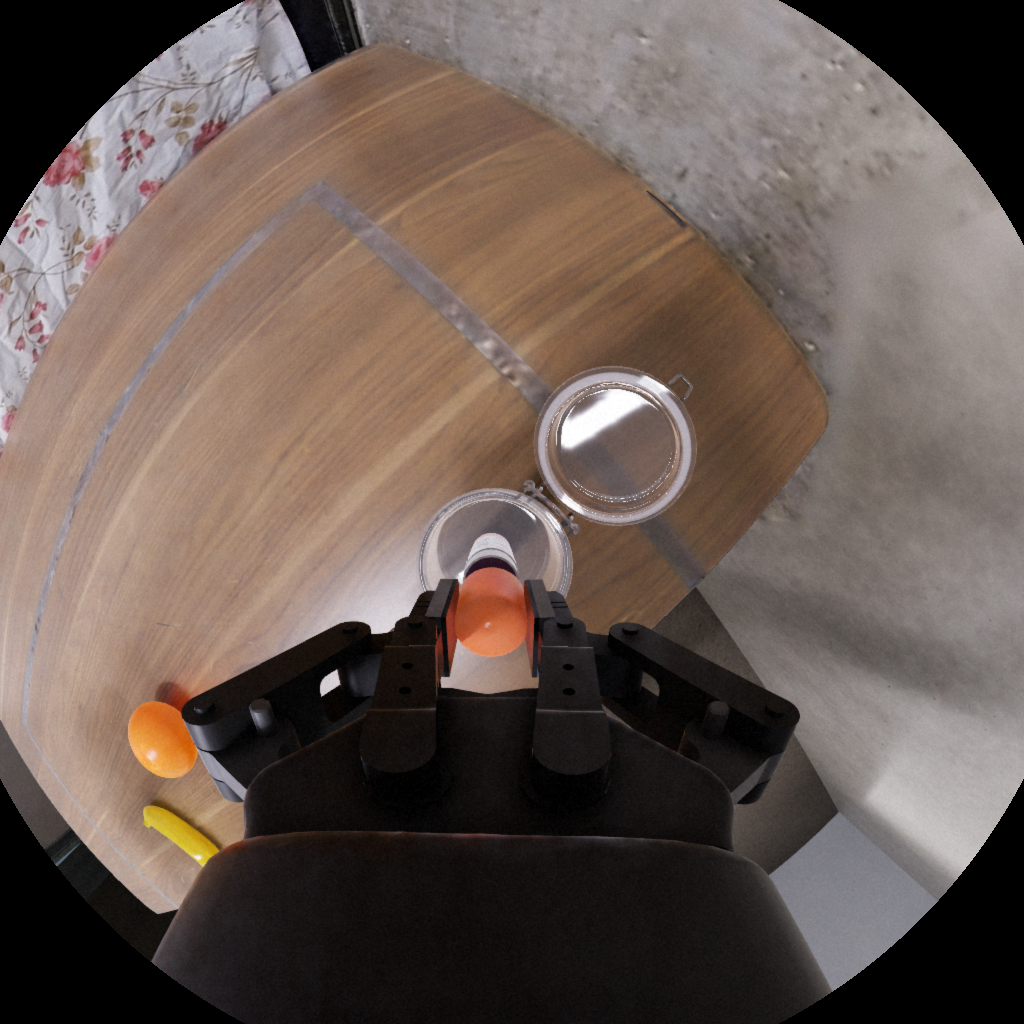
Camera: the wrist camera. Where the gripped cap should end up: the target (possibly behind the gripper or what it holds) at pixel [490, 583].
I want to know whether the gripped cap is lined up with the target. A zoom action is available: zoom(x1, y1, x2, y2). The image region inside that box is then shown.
zoom(430, 520, 560, 650)
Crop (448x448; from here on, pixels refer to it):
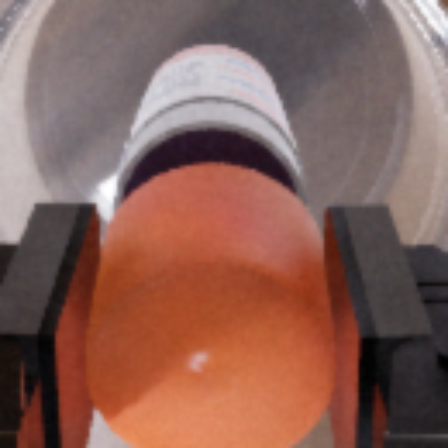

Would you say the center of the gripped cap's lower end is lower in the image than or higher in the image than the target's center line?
lower

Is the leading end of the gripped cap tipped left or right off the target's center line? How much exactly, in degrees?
right, 1°

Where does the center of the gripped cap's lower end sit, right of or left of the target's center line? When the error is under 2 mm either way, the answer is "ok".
ok

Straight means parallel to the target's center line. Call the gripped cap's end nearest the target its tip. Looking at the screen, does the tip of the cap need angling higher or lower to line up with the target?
Lower

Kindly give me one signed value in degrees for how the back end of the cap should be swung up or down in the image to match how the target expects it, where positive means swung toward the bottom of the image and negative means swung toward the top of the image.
-13°
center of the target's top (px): (209, 218)
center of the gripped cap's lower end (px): (212, 266)
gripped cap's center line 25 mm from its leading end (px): (210, 374)
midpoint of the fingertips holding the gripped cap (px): (211, 307)
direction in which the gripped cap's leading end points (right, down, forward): [-0.04, -0.26, 0.97]

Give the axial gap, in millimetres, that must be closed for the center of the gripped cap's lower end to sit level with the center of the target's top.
Unclear from nearly end-on: roughly 5 to 23 mm. A side view would help.
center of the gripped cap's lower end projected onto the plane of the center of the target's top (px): (212, 248)
